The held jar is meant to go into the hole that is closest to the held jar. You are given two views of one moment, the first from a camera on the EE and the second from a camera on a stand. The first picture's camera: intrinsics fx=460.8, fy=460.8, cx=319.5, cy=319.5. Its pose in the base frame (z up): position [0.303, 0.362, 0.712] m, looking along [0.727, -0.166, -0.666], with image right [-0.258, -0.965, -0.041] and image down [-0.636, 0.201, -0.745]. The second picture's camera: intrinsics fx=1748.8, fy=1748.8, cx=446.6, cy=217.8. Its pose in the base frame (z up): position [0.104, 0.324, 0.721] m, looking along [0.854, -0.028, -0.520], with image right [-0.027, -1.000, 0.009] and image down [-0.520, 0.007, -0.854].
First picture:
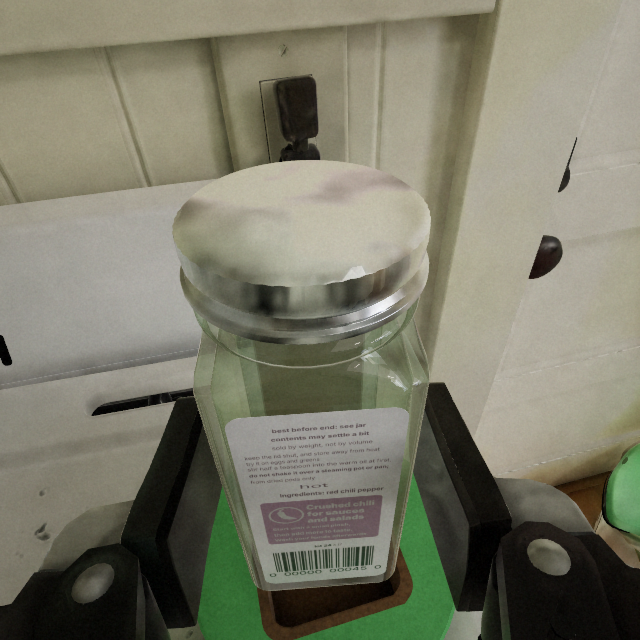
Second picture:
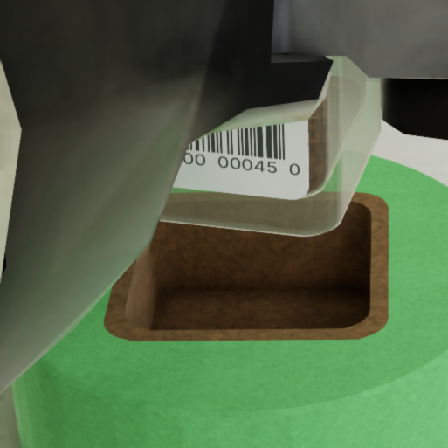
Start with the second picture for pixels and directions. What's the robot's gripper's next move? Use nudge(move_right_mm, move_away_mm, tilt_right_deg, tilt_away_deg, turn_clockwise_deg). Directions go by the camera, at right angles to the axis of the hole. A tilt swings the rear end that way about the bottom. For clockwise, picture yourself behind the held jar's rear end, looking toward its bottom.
nudge(0.4, -0.2, -1, -1, -11)
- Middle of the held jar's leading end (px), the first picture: (320, 518)
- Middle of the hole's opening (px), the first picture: (323, 542)
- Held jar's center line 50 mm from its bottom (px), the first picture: (314, 418)
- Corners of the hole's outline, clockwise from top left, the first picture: (252, 501), (362, 471), (406, 590), (274, 632)
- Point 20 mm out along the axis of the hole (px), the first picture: (321, 515)
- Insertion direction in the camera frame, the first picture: [0.04, 0.74, 0.67]
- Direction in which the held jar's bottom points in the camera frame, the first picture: [0.03, 0.76, 0.65]
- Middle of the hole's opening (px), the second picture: (253, 261)
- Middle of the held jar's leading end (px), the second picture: (246, 174)
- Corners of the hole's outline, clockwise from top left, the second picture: (149, 201), (371, 199), (369, 328), (120, 330)
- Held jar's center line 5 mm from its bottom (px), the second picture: (245, 149)
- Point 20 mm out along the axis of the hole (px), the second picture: (247, 163)
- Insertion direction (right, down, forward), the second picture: [-0.01, 0.85, 0.52]
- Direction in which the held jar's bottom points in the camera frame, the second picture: [-0.02, 0.87, 0.50]
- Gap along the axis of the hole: 18 mm
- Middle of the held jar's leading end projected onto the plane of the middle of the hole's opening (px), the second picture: (251, 260)
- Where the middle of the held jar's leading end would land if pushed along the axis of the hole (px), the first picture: (322, 542)
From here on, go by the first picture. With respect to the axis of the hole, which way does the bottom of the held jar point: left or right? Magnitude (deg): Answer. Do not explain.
Left, 1°
